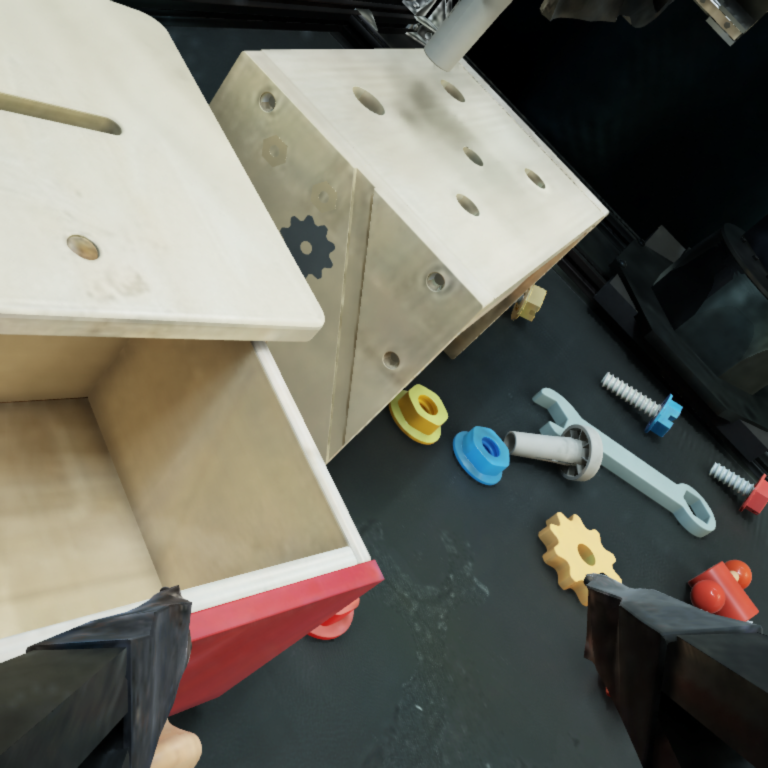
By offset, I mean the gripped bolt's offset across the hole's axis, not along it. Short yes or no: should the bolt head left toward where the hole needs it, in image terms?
Yes
